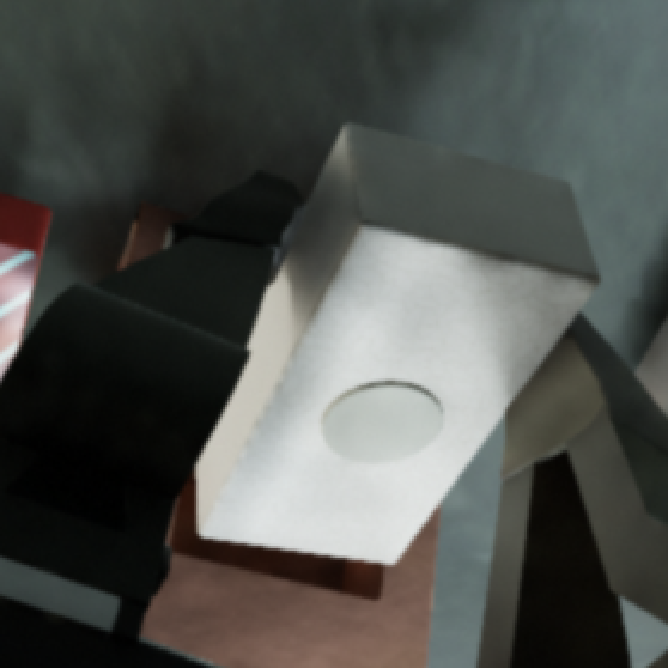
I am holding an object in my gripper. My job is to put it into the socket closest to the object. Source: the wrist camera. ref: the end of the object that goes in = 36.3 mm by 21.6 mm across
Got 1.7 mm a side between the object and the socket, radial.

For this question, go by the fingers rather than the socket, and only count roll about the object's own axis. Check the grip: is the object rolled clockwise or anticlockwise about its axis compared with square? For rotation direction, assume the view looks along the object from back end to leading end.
anticlockwise

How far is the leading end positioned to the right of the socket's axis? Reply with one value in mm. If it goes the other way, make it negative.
-1.4

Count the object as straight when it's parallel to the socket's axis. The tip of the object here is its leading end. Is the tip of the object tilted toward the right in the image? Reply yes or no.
no

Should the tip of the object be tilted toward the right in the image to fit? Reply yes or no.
yes

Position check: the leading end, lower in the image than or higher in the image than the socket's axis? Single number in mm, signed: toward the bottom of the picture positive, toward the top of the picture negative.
1.7

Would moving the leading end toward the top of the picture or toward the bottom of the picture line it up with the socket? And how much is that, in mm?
up, 1.7 mm

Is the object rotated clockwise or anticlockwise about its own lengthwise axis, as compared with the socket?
anticlockwise

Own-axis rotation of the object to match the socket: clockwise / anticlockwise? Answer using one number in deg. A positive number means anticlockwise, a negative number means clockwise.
-7

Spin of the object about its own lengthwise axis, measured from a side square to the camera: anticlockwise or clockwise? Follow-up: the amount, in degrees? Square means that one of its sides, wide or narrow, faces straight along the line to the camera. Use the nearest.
anticlockwise, 28°

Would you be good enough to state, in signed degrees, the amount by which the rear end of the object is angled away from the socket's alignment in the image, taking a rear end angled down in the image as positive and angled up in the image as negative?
-14°
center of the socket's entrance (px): (286, 513)
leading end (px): (293, 503)
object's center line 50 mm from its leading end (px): (409, 309)
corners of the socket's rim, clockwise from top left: (192, 426), (393, 478), (380, 602), (168, 551)
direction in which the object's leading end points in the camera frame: [-0.37, 0.61, 0.70]
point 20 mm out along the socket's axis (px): (321, 471)
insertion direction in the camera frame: [-0.33, 0.41, 0.85]
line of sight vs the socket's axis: 28°
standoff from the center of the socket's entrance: 9.1 mm
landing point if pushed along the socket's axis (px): (278, 521)
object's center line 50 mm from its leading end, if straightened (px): (398, 375)
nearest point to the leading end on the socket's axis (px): (301, 495)
